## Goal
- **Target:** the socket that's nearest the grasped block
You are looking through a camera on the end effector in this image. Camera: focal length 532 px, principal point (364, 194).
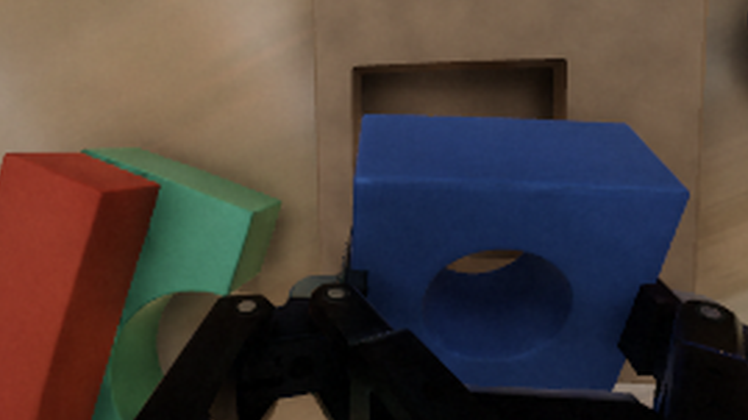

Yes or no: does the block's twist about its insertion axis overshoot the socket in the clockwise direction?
Yes

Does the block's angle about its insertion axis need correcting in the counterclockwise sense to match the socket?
Yes.

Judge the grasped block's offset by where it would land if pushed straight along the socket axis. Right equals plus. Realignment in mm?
-6.4 mm

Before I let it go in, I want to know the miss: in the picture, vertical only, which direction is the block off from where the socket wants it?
Down

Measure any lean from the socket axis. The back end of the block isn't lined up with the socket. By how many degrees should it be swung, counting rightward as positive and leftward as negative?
-5°

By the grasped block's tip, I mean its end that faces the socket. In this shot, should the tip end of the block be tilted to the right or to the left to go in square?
It should be tilted to the right.

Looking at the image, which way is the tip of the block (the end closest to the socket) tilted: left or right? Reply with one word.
left

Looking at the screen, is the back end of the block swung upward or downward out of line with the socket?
downward

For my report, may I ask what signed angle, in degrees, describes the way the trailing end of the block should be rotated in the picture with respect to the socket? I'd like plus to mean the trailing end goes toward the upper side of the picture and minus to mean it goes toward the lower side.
+26°
